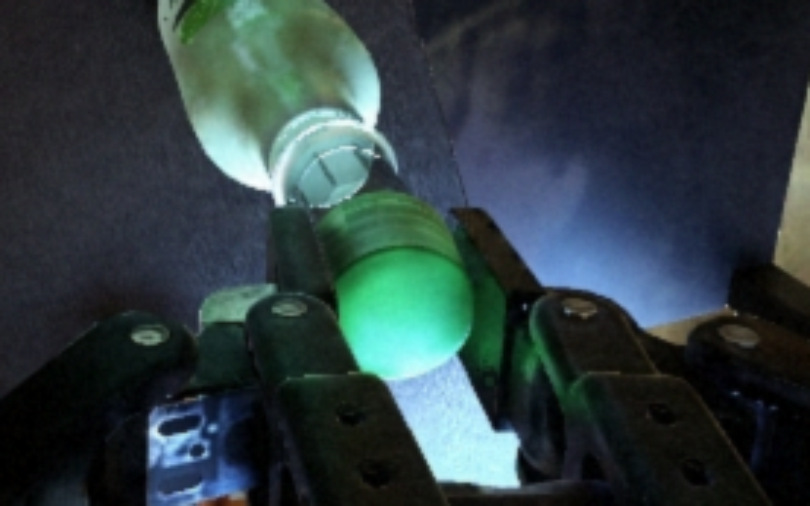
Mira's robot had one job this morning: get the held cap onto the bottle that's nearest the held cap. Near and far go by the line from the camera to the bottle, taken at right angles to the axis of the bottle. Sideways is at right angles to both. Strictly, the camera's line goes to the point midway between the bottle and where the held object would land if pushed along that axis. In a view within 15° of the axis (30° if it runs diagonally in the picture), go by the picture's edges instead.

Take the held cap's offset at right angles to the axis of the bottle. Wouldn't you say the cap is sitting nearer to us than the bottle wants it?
No
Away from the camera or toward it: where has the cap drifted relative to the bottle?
Away from it
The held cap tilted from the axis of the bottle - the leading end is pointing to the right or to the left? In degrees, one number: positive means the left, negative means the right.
-8
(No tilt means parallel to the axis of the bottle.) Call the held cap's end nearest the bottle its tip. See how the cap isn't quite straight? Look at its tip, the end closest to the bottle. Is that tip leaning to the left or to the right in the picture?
Right
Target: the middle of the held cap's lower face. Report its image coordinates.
(378, 255)
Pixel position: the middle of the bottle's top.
(362, 221)
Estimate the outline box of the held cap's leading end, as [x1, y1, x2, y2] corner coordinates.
[305, 189, 451, 317]
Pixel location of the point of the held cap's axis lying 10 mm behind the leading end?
(389, 288)
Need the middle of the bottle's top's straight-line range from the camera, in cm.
17.6 cm
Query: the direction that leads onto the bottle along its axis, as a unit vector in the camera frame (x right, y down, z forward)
[-0.18, -0.32, 0.93]
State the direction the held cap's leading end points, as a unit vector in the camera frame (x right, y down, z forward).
[-0.06, -0.36, 0.93]
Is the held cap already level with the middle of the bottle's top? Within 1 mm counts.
No
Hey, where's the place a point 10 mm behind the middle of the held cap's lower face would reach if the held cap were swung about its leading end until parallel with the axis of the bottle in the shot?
(397, 285)
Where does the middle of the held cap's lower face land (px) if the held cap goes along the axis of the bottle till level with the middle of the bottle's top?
(364, 231)
